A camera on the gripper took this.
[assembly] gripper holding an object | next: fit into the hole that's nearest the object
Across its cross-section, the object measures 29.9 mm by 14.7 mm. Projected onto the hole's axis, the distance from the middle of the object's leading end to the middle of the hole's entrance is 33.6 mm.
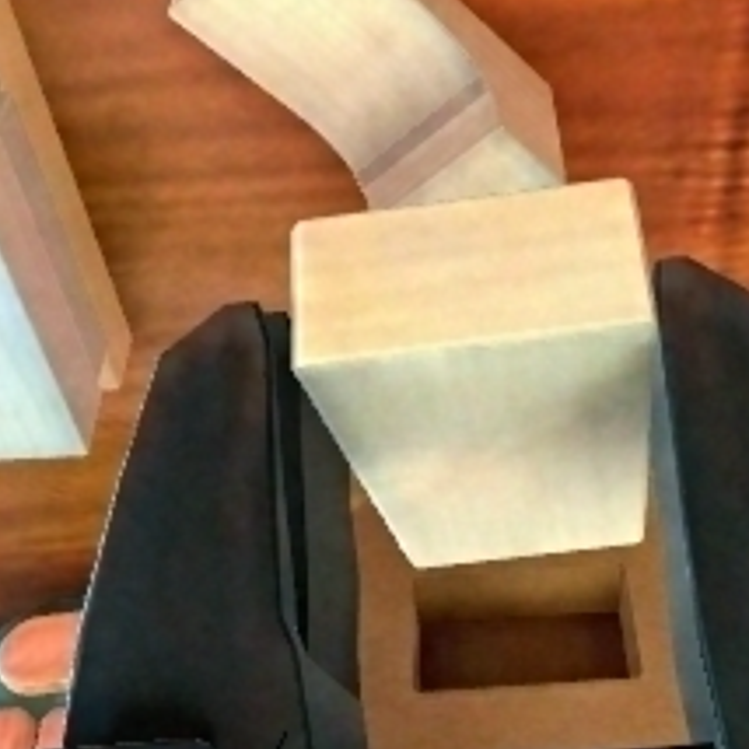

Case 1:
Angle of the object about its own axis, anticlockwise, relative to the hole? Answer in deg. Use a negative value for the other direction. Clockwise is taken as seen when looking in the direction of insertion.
1
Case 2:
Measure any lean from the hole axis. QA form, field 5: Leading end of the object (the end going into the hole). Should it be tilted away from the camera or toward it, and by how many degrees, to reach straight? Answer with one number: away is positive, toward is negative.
-16°
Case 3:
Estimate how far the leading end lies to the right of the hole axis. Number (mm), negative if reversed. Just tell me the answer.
0.0
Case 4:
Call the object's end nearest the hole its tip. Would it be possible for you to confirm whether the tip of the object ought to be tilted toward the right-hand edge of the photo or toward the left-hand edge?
It ought to be tilted toward the left-hand edge.
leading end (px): (522, 502)
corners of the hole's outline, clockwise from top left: (411, 577), (624, 563), (644, 677), (412, 693)
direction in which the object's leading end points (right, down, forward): [0.11, 0.48, 0.87]
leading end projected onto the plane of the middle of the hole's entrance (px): (523, 626)
